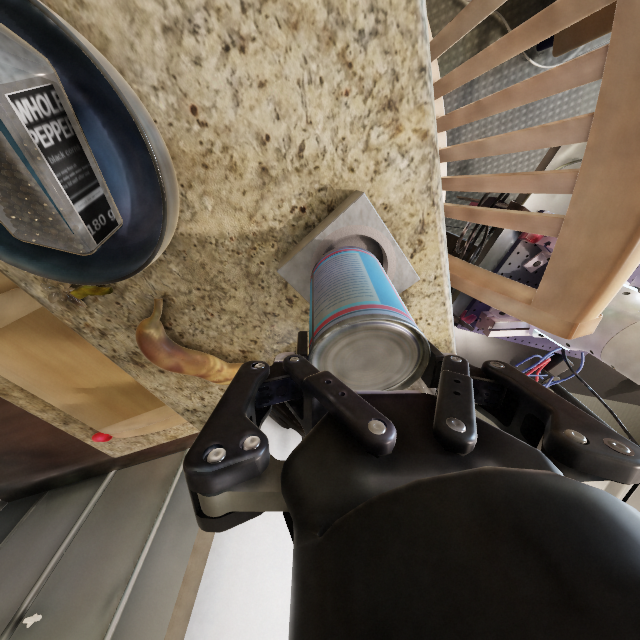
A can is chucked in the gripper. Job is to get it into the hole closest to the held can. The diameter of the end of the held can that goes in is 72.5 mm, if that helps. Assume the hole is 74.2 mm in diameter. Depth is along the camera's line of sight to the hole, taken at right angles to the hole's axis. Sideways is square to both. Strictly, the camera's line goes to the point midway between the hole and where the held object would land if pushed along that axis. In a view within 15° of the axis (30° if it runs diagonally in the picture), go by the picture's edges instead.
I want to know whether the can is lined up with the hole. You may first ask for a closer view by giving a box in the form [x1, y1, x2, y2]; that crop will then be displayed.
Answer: [240, 160, 460, 380]
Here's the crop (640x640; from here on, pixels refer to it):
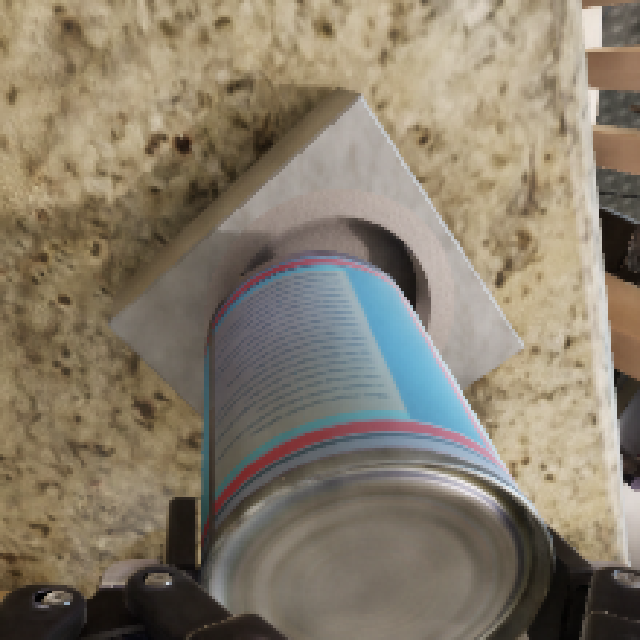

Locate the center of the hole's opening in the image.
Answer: [329, 322]

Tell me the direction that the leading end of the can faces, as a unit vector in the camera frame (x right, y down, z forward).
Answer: [-0.03, -0.60, 0.80]

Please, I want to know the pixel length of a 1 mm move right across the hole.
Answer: 2.8

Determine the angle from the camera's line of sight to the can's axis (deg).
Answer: 28°

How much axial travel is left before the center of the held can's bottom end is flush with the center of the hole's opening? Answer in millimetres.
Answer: Hard to tell from this far: about 0 to 23 mm. A closer look would settle it.

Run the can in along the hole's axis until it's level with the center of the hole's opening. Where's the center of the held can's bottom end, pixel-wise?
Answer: [302, 333]

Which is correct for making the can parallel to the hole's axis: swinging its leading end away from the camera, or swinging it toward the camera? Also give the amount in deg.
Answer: Away, 3°

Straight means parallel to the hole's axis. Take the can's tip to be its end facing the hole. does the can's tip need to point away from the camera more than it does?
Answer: yes
